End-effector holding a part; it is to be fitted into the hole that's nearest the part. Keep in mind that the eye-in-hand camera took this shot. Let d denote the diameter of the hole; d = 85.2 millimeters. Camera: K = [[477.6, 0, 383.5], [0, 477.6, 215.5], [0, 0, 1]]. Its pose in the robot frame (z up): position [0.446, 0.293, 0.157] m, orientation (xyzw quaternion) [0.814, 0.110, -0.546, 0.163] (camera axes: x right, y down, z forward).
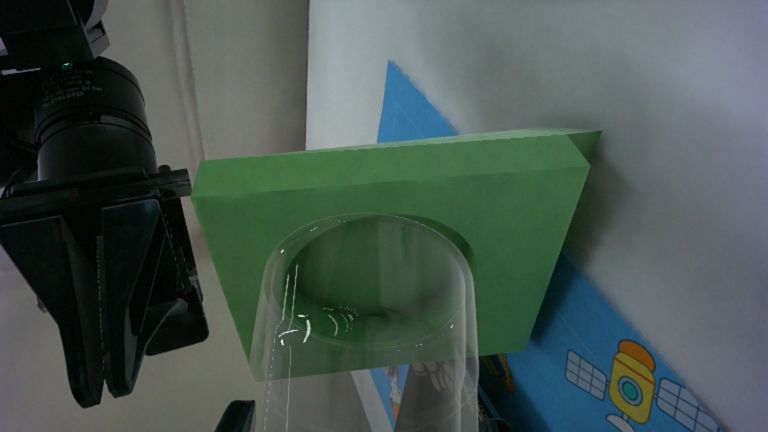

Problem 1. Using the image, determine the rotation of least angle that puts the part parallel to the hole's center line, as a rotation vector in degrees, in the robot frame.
[3, 8, 0]
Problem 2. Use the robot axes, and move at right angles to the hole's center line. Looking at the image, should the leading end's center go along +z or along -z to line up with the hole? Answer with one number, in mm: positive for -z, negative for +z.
8.1
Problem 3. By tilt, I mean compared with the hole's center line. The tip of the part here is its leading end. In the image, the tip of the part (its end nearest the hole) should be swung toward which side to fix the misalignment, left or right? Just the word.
left
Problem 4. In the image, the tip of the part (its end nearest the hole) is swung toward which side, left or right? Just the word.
right
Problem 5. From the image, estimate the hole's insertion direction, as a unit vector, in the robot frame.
[-0.92, 0.33, -0.24]
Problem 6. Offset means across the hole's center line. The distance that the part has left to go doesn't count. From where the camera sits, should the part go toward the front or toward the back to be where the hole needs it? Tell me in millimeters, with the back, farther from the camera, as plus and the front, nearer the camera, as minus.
+12.2 mm
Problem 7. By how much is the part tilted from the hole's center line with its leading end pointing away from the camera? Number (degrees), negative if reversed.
2
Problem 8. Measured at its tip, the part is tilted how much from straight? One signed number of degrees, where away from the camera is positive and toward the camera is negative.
+2°
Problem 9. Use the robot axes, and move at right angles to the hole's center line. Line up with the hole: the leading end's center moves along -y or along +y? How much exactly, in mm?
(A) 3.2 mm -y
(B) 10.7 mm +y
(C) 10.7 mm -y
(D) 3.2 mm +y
C
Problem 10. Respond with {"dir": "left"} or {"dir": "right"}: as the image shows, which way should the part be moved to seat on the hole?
{"dir": "right"}
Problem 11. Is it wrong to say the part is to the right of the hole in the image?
Yes
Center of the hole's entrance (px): (382, 286)
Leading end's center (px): (368, 290)
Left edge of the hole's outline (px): (285, 301)
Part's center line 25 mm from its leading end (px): (365, 342)
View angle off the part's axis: 49 degrees
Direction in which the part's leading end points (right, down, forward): [0.01, -0.65, 0.76]
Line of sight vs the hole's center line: 51 degrees
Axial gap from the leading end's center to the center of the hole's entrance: 10.7 mm
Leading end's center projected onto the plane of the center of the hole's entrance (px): (365, 270)
